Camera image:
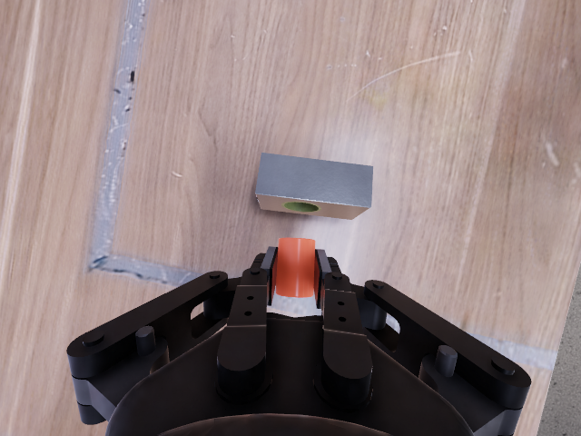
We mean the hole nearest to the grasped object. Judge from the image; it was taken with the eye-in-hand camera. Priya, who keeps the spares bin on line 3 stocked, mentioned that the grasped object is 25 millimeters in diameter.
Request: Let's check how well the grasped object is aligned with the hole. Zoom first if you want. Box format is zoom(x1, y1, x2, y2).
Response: zoom(230, 150, 390, 310)
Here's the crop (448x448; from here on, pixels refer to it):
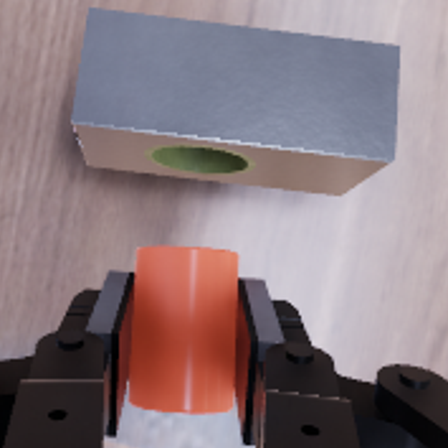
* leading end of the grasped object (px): (187,251)
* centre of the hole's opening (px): (199,160)
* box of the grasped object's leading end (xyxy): [136, 245, 239, 256]
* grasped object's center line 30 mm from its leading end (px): (181,380)
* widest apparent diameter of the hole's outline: 97 px
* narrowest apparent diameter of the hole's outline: 25 px
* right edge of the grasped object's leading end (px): (239,254)
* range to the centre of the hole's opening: 17.7 cm
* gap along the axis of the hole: 26.5 mm
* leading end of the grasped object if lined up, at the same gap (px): (189,258)
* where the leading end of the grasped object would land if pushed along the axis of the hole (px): (199,146)
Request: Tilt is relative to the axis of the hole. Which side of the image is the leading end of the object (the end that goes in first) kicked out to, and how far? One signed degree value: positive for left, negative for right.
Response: 4°
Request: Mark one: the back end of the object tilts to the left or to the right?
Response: right
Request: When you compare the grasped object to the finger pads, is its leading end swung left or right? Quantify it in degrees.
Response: 0 deg
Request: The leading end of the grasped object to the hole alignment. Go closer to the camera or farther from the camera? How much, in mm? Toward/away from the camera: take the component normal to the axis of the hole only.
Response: Hard to tell from this view: somewhere between 8.0 mm farther and 19.0 mm farther. A closer look or another angle would help.
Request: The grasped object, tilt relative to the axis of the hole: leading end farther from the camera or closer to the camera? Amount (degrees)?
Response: closer, 1 deg
